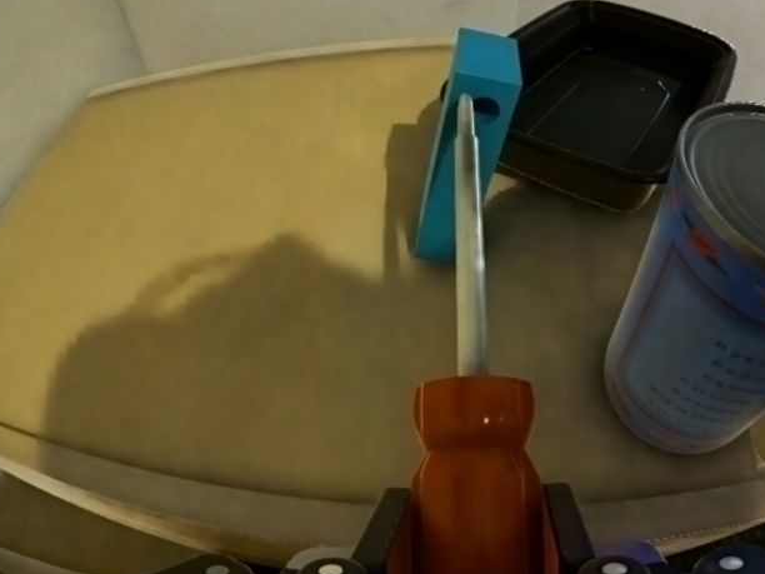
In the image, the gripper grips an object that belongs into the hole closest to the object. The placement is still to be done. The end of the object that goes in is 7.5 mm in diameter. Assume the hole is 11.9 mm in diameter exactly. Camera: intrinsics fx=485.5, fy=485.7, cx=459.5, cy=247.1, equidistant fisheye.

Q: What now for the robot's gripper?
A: Tilt the object's back end 3° left and 12° to the near side, pivoting on its leading end. Shift the object 6.9 mm right and 9.3 mm to the far side. Then slide it straight in.
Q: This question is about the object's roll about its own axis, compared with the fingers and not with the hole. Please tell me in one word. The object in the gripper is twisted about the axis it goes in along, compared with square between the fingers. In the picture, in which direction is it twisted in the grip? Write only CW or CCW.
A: CW
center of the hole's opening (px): (483, 111)
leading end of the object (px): (464, 93)
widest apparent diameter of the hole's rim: 33 px
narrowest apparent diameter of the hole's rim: 27 px
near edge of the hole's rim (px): (484, 97)
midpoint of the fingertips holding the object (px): (477, 522)
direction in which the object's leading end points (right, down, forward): [-0.02, -0.87, 0.49]
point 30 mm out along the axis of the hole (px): (483, 162)
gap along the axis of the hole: 3.8 mm
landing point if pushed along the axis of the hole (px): (465, 88)
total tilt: 12°
